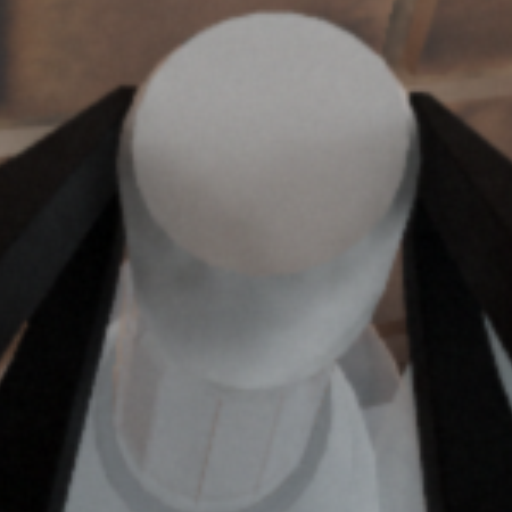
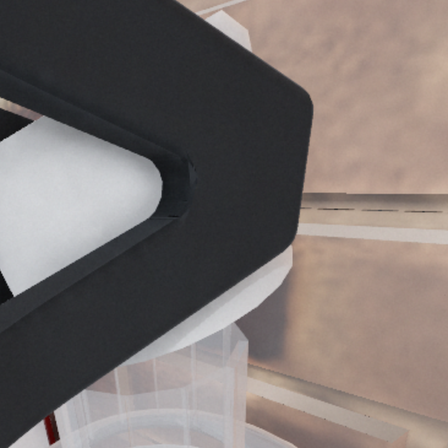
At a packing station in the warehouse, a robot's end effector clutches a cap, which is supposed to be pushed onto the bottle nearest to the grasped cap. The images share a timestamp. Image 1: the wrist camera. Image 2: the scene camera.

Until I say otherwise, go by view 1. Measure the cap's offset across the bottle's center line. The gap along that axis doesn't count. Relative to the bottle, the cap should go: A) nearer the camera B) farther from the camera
A
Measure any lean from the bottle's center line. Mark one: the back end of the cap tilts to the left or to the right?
left
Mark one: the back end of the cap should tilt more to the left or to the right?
right
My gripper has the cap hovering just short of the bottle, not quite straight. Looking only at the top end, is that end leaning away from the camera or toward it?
Toward the camera.
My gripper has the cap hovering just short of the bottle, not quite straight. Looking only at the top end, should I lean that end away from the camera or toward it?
Away from the camera.
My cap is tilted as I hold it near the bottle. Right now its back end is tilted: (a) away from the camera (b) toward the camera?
b
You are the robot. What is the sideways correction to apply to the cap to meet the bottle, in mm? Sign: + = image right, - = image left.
-1.5 mm
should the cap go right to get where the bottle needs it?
no
